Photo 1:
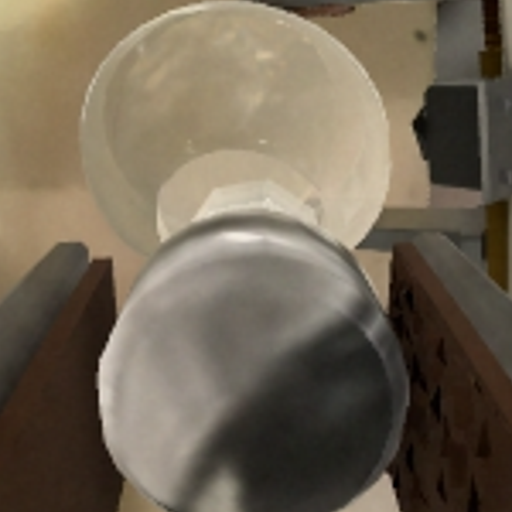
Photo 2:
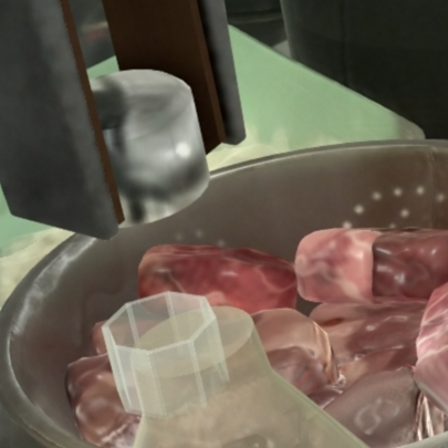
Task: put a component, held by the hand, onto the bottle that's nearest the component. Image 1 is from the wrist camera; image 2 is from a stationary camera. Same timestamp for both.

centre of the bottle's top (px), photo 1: [252, 276]
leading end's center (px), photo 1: [252, 335]
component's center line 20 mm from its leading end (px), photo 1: [253, 419]
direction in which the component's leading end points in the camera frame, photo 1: [-0.01, -0.40, 0.92]
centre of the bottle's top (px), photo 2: [157, 321]
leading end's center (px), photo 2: [136, 189]
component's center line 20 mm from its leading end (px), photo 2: [113, 99]
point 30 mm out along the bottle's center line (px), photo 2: [128, 197]
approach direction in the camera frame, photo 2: [0.16, 0.85, 0.50]
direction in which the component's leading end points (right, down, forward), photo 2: [0.18, 0.85, 0.50]
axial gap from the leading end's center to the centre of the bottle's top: 33 mm
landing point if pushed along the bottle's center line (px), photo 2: [168, 326]
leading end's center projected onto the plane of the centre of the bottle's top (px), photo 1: [254, 255]

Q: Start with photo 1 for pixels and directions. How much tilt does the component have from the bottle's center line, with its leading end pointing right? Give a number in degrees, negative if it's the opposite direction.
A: -1

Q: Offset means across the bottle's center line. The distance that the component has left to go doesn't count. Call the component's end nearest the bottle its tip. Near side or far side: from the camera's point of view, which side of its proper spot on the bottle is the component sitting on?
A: Near side
